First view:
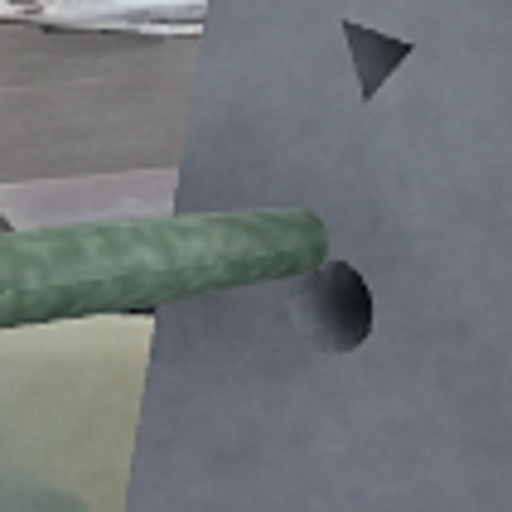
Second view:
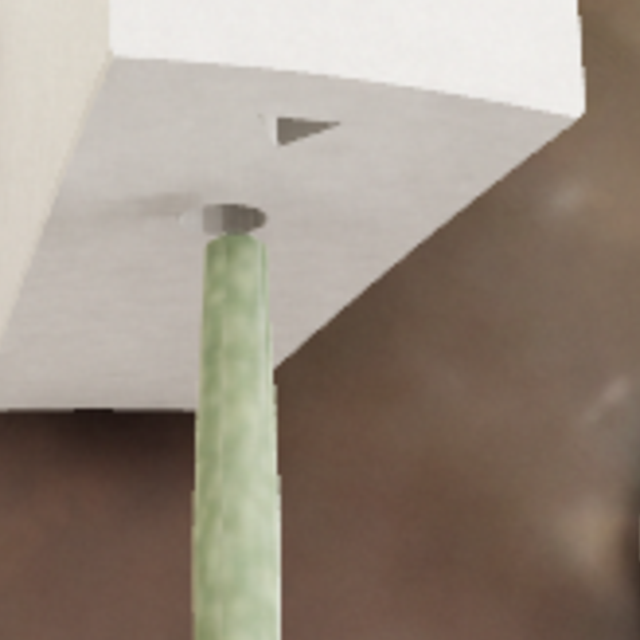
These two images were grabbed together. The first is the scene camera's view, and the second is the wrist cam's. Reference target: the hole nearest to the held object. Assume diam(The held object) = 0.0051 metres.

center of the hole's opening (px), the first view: (330, 306)
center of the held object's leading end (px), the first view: (308, 240)
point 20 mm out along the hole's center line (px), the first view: (144, 381)
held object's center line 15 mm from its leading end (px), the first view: (164, 259)
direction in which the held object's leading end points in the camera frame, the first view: [0.49, -0.15, 0.86]
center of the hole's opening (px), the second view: (223, 219)
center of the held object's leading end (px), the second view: (235, 236)
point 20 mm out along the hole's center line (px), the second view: (228, 493)
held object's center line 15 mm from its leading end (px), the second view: (236, 442)
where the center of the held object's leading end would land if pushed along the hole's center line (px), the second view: (235, 194)
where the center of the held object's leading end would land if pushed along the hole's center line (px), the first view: (336, 229)
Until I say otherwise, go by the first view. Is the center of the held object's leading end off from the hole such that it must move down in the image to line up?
yes
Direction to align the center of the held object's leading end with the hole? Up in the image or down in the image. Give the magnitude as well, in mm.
4.0 mm down
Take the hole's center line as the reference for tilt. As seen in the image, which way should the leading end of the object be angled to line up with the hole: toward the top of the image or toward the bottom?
top
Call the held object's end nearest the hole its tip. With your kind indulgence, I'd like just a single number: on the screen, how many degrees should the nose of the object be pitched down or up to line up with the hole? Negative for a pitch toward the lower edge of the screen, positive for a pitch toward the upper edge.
+7°
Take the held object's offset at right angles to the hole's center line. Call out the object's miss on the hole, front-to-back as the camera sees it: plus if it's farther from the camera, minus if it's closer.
-2.4 mm
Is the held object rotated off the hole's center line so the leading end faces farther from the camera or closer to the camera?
farther
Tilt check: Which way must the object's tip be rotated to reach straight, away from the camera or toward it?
The tip must be rotated 2° toward the camera.
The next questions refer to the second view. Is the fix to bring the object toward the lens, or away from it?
Away from the lens, 4.6 mm.
